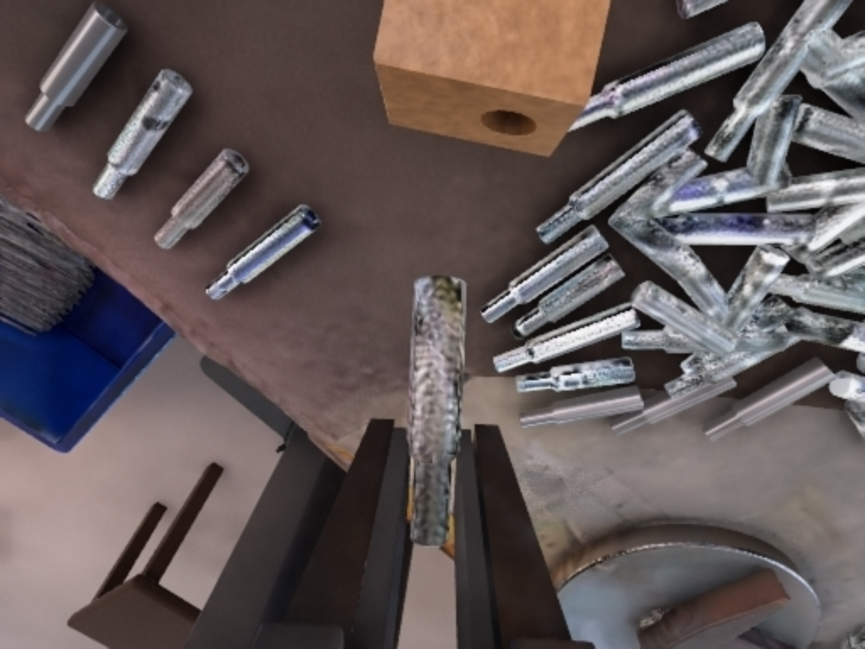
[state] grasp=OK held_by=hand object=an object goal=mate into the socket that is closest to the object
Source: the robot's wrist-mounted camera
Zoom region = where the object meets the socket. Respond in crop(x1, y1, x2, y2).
crop(240, 0, 760, 520)
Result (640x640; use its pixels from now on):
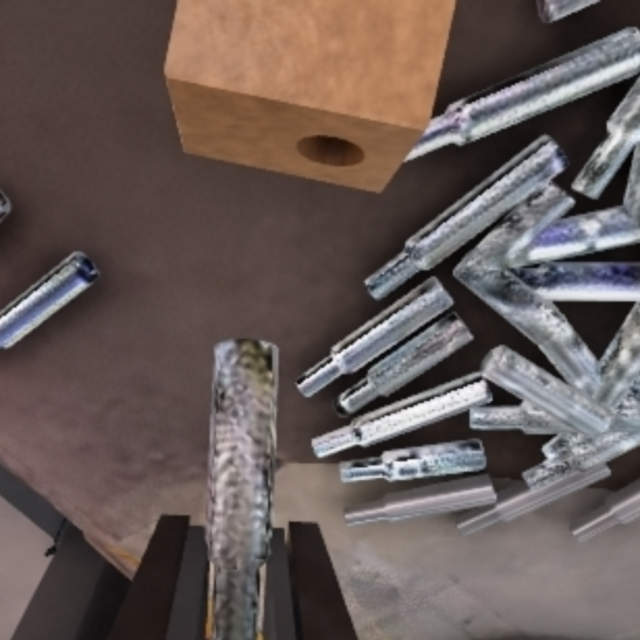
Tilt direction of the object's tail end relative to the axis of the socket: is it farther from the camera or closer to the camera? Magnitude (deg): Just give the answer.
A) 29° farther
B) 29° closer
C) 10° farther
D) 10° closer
D
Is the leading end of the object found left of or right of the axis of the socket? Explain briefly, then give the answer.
Leading end at (246, 346), socket at (330, 151)
Gap along the axis ≈ 29.0 mm
Pushed straight in, it lands at (289, 138)
Its miss has a component of 42.1 px left
Scale that way ≈ 7.24 px/mm
Offset = 42.1 / 7.24 = 5.8 mm
=> Left
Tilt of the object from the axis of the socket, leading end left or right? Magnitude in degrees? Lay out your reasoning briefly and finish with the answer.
Leading end at (246, 346)
30 mm back along its center line: (237, 569)
If it were straight, that would be at (202, 556)
The difference has a component of 36.4 px right
At about 7.38 px/mm, that's 36.4 / 7.38 = 4.9 mm
Its tail end leans asin(4.9 / 30) = 9° that way, so its leading end points left
=> Left, 9°
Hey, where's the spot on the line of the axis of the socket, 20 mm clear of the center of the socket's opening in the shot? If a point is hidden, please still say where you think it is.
(300, 292)
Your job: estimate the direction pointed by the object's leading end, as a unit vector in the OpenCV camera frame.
[0.04, -0.99, 0.14]
